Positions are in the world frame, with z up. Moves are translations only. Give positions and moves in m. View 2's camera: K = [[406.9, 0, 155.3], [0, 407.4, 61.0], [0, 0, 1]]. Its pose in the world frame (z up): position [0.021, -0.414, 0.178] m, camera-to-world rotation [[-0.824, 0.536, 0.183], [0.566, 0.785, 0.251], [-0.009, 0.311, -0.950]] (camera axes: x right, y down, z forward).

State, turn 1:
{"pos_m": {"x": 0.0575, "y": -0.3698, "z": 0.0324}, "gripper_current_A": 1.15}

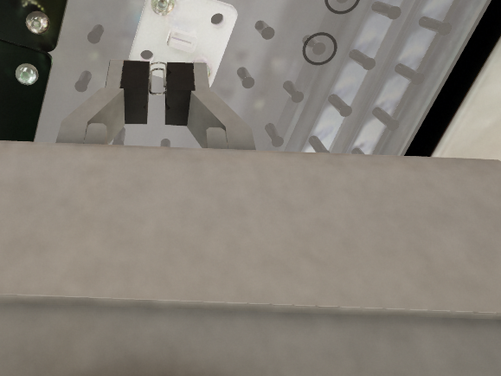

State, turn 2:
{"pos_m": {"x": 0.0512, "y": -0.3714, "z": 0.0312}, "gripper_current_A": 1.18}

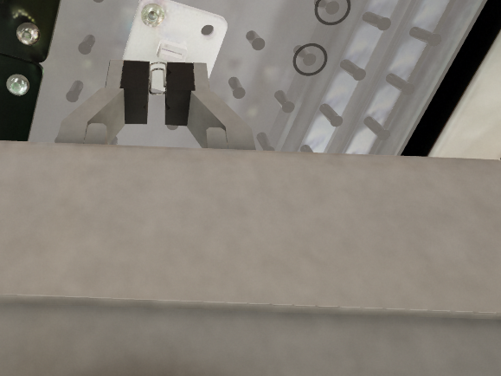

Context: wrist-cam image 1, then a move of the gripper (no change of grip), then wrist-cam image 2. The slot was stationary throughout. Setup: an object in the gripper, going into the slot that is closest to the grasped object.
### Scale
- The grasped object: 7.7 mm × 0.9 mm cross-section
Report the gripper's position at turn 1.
{"x": 0.0575, "y": -0.3698, "z": 0.0324}
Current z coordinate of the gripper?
0.0312 m
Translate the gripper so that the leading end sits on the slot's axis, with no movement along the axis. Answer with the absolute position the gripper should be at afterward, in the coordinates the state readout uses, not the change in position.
{"x": 0.0446, "y": -0.3702, "z": 0.0312}
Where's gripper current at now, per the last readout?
1.18 A
